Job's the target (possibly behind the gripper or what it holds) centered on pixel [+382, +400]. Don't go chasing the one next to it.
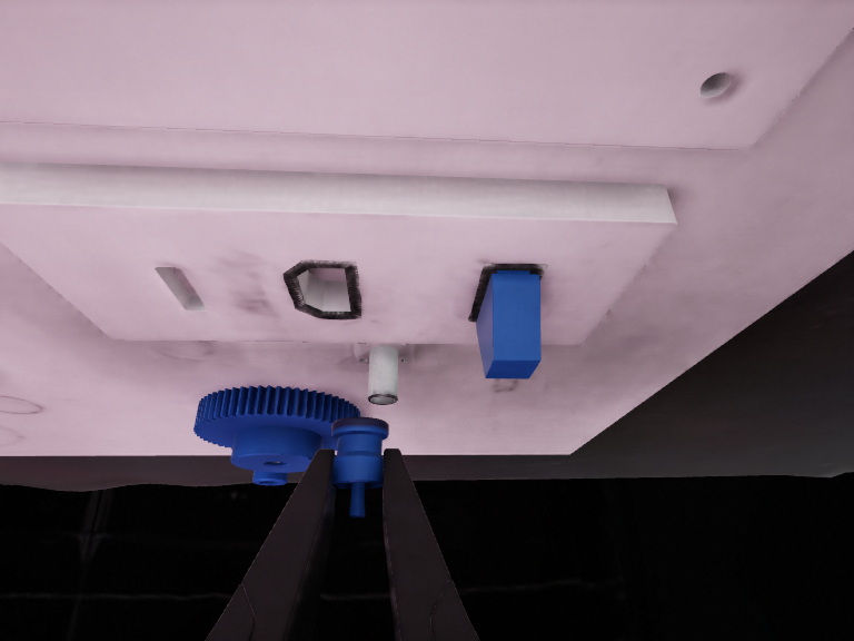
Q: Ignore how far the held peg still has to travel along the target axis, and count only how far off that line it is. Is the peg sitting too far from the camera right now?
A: No
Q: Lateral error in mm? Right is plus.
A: -6 mm
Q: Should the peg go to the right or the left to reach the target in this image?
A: The right
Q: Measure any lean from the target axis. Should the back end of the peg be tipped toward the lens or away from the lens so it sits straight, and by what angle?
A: Toward the lens, 2°
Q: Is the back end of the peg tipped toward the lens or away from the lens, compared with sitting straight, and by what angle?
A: Away from the lens, 2°
